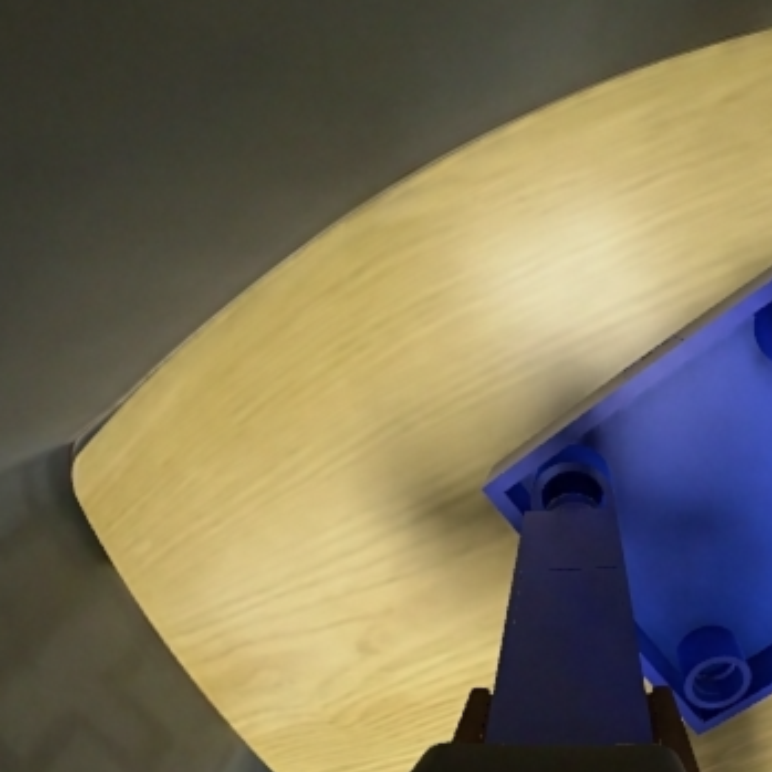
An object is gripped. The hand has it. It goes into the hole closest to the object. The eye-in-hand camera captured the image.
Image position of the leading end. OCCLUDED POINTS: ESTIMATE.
(572, 516)
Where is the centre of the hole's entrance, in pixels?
(572, 502)
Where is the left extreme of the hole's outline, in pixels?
(539, 500)
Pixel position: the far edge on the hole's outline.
(571, 532)
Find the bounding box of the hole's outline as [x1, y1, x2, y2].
[539, 470, 605, 532]
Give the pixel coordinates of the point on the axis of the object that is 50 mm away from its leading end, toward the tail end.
(572, 591)
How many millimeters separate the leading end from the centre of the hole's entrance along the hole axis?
2 mm
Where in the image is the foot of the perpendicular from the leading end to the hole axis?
(572, 503)
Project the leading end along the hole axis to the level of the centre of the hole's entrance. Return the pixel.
(572, 515)
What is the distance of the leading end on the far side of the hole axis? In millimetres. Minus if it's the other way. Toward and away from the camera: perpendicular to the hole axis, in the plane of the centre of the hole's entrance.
+5
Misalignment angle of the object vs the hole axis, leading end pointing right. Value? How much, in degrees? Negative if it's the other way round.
-1.1
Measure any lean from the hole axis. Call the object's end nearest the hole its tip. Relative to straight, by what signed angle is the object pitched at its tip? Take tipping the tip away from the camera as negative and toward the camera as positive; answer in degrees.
+3.8°
